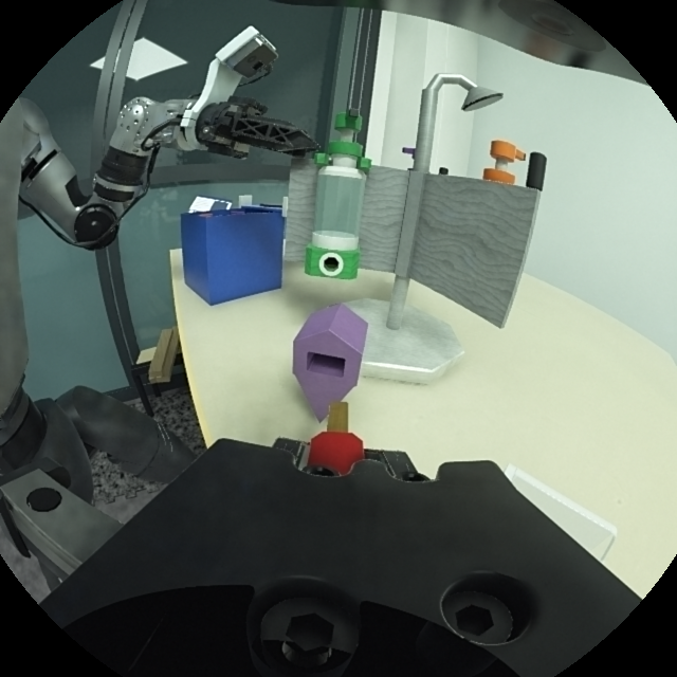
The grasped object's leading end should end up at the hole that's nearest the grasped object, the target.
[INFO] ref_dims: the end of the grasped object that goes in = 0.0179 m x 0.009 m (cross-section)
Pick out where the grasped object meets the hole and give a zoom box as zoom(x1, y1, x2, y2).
zoom(240, 330, 440, 530)
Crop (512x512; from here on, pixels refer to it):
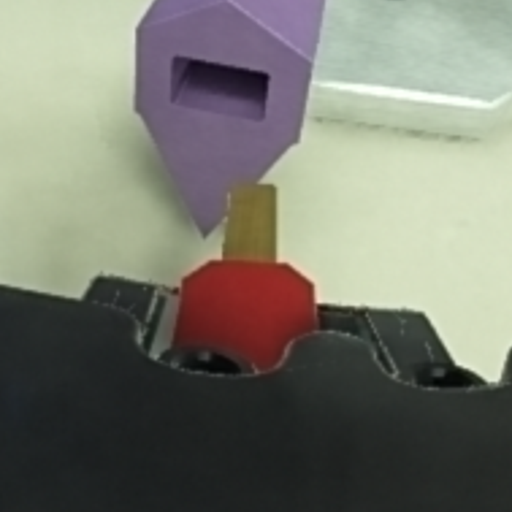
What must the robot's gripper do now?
Tilt the grasped object's tail end 5 degrees left and 11 degrees to the far side, pivoting on its leading end. Turn it 6 degrees clockwise, as seen from its tail end. Move the grasped object 13 mm left and 5 mm to the far side. Then push it straight in.
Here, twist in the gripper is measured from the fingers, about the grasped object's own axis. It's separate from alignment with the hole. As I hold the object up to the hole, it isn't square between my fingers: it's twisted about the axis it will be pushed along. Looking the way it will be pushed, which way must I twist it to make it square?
Clockwise
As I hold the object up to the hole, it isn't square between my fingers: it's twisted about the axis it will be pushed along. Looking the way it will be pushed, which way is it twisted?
Counterclockwise
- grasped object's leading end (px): (253, 186)
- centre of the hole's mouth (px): (218, 89)
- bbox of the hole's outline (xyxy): [169, 54, 270, 122]
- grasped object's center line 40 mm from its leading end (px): (245, 330)
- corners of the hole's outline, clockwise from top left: (172, 54), (270, 73), (263, 122), (169, 103)
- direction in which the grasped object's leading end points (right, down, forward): [0.03, -0.32, 0.95]
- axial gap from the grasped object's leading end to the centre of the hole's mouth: 33 mm
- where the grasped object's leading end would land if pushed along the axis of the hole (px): (278, 90)
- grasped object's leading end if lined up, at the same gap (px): (182, 182)
